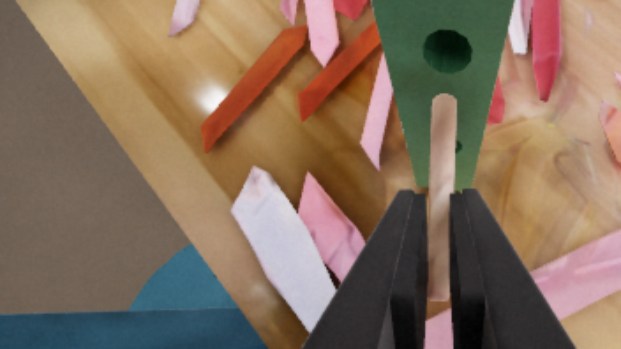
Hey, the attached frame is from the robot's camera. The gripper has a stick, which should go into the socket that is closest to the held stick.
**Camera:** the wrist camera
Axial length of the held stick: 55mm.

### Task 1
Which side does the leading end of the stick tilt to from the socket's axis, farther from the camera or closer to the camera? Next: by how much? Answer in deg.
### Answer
Closer, 12 degrees

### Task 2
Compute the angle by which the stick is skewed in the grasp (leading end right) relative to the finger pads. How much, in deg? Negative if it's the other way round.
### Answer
3

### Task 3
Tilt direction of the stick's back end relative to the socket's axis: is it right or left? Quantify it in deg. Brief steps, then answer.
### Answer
Leading end at (444, 99)
50 mm back along its center line: (438, 281)
If it were straight, that would be at (417, 282)
The difference has a component of 22.2 px right
At about 3.91 px/mm, that's 22.2 / 3.91 = 5.7 mm
Its back end leans asin(5.7 / 50) = 7° that way, so its leading end points left
So: Right, 7 degrees

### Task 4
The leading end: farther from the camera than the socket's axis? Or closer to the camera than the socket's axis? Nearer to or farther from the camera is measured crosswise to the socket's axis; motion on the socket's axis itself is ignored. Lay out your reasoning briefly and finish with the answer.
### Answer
Leading end at (444, 99), socket at (447, 53)
Gap along the axis ≈ 8.4 mm
Pushed straight in, it lands at (448, 73)
Its miss has a component of 19.2 px farther from the camera
Scale that way ≈ 3.08 px/mm
Offset = 19.2 / 3.08 = 6.2 mm
So: Farther

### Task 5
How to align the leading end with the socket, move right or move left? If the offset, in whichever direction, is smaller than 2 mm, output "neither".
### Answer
neither

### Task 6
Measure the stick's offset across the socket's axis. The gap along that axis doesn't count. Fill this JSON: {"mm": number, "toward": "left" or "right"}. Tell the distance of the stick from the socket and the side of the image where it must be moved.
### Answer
{"mm": 1.2, "toward": "left"}
